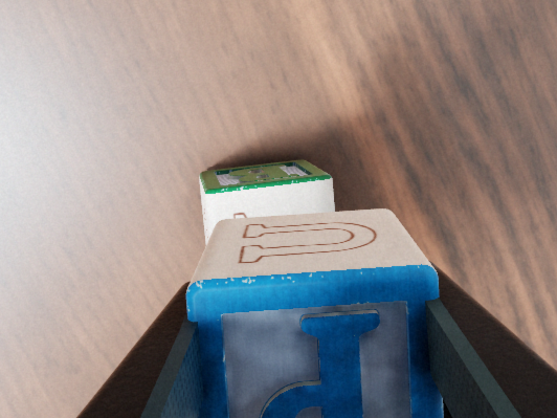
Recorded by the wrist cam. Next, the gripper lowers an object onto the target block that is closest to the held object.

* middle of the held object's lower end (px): x=309, y=299
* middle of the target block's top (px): x=276, y=246
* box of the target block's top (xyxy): [205, 174, 343, 320]
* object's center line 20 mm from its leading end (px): x=315, y=355
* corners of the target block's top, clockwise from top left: x=205, y=190, x=333, y=174, x=343, y=298, x=218, y=320
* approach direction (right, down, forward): [-0.23, -0.07, 0.97]
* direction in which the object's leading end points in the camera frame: [-0.05, -0.10, 0.99]
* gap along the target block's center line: 39.7 mm
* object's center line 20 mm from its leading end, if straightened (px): x=342, y=350
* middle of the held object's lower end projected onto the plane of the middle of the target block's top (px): x=270, y=239
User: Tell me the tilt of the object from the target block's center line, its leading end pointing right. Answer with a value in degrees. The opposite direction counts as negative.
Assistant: 11
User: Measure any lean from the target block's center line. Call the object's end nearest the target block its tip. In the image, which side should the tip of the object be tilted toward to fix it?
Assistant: Left
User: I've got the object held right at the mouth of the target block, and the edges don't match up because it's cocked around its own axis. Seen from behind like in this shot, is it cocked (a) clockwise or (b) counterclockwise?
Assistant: a
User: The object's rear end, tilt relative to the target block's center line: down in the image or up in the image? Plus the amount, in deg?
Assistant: down, 1 degree
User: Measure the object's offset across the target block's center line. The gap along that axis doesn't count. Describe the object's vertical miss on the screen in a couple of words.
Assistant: Too far up
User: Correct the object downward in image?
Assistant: Yes
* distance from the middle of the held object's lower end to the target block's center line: 2.2 mm
